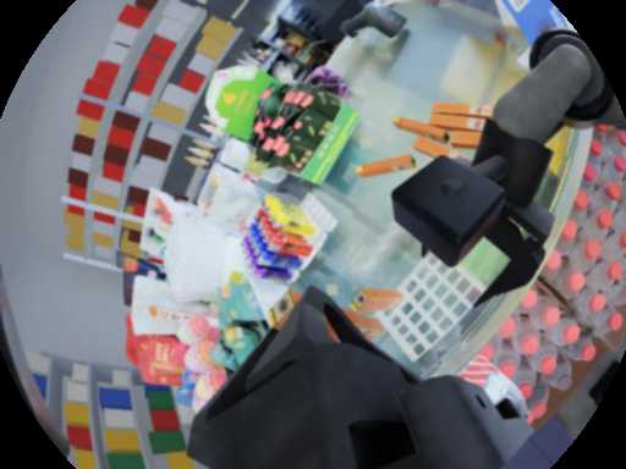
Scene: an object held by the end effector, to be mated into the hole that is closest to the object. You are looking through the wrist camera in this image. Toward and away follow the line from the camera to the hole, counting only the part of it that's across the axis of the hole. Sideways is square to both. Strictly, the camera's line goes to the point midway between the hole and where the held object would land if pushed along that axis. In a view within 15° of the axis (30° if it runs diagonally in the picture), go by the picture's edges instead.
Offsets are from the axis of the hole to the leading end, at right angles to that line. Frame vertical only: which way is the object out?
Toward the bottom

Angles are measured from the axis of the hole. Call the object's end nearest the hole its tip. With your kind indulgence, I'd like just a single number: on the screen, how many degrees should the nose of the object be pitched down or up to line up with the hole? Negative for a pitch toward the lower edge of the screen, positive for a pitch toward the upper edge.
+12.7°

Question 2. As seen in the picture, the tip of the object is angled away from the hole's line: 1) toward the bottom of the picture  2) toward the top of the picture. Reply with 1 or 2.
1
